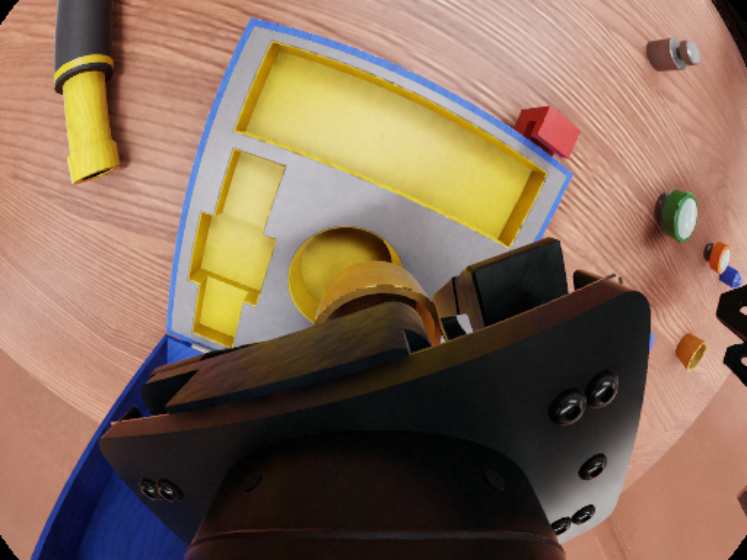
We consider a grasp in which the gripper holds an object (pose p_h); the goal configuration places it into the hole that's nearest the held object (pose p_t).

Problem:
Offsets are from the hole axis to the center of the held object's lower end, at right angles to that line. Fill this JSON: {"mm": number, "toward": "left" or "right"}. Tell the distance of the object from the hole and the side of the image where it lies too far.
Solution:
{"mm": 12.1, "toward": "right"}
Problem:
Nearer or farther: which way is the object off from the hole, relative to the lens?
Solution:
Farther
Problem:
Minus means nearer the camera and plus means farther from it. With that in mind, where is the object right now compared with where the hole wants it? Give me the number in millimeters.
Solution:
+8.9 mm
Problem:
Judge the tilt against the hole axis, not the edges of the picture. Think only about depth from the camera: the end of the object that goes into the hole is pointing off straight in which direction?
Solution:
Toward the camera
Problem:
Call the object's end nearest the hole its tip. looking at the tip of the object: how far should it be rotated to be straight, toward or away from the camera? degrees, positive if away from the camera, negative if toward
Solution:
+9°
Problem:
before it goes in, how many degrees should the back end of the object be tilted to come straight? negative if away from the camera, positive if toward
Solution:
+9°
